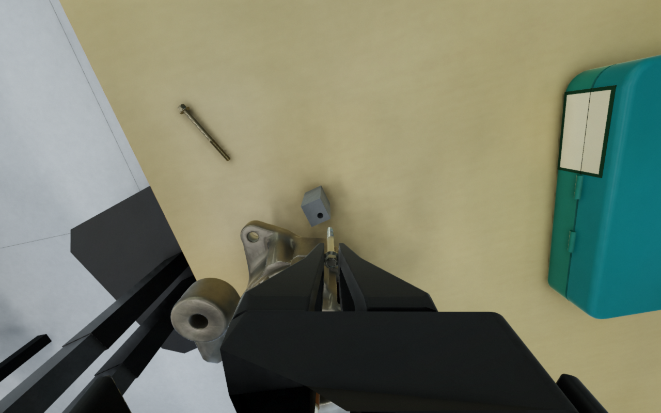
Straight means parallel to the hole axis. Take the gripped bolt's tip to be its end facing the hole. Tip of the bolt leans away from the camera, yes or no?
Yes
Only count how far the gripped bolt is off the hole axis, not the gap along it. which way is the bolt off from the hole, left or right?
right
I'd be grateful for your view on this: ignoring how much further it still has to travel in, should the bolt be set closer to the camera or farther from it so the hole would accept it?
closer
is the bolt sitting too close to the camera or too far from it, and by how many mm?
too far from the camera, 1.9 mm
